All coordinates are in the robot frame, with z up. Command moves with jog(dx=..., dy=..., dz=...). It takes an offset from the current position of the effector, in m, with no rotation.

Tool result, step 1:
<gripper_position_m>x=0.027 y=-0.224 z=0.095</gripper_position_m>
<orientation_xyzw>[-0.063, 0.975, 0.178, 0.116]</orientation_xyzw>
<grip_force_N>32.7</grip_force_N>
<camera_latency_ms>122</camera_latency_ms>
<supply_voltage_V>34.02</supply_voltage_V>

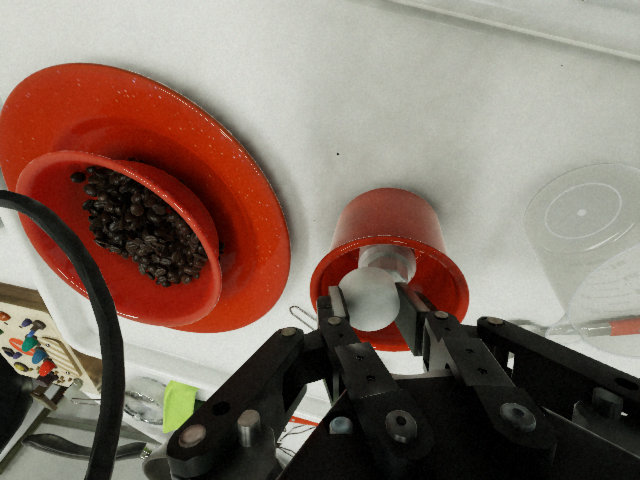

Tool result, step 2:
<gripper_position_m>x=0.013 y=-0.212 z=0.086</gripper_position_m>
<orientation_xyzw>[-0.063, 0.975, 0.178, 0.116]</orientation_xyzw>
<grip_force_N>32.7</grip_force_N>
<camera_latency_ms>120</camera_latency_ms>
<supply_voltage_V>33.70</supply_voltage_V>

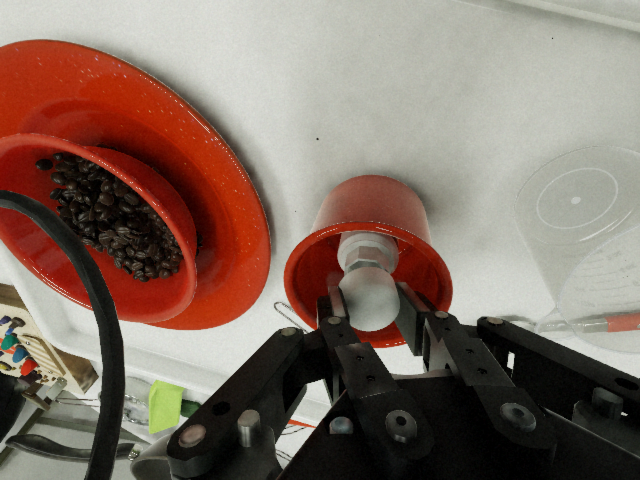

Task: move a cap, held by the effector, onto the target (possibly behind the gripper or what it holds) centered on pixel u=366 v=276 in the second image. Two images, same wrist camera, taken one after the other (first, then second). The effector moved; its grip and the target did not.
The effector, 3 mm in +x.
jog(dx=0.003, dy=0.000, dz=0.000)

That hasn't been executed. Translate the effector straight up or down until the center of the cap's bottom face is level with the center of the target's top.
jog(dx=0.000, dy=0.000, dz=-0.011)

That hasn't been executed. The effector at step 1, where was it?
x=0.027 y=-0.224 z=0.095
